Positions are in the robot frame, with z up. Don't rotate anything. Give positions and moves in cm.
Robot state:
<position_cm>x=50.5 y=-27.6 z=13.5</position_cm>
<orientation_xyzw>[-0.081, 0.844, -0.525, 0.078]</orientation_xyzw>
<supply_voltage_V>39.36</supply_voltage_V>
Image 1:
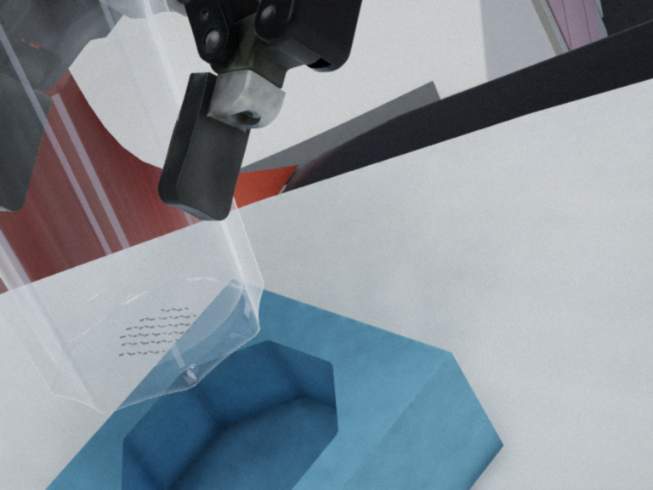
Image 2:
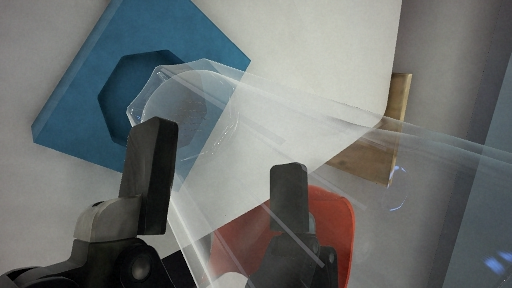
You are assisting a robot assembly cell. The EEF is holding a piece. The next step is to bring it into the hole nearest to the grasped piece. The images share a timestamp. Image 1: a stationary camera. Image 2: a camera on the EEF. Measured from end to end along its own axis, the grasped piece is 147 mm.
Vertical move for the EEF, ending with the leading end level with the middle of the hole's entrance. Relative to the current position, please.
x=0.0 y=0.0 z=-4.5
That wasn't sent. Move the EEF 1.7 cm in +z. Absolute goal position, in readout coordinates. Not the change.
x=50.5 y=-27.6 z=15.2
